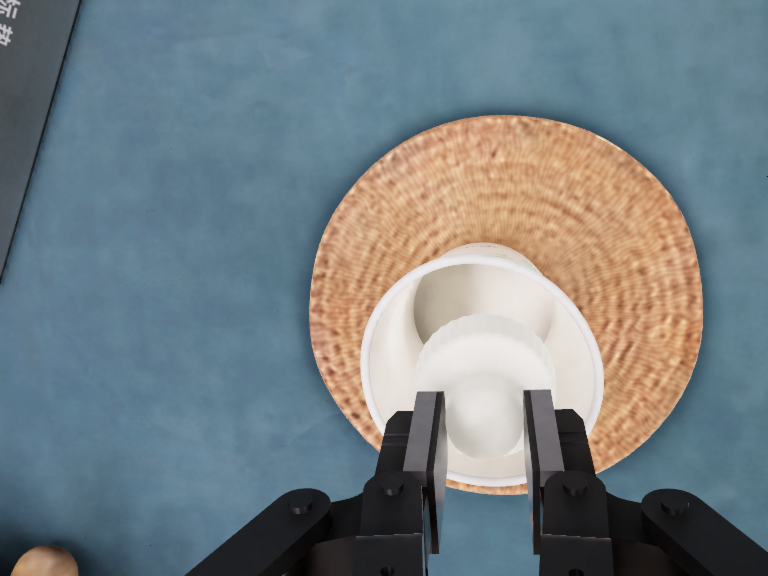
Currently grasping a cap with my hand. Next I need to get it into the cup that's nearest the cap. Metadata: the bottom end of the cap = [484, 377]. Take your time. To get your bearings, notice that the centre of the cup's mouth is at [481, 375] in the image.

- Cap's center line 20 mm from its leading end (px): [484, 411]
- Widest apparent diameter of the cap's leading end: 139 px
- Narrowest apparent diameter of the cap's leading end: 124 px
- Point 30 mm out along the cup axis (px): [478, 412]
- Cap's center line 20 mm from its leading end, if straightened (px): [483, 402]
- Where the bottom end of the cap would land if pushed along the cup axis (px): [485, 361]
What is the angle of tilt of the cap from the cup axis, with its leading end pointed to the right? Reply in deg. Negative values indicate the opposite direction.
-1
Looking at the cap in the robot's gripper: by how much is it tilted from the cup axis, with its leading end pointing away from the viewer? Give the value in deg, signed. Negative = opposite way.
-7
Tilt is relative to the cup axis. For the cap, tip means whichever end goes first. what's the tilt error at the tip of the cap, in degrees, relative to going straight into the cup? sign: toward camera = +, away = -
+7°
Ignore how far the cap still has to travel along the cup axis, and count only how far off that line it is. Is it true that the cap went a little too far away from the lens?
No
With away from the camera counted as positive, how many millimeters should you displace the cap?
4.6 mm
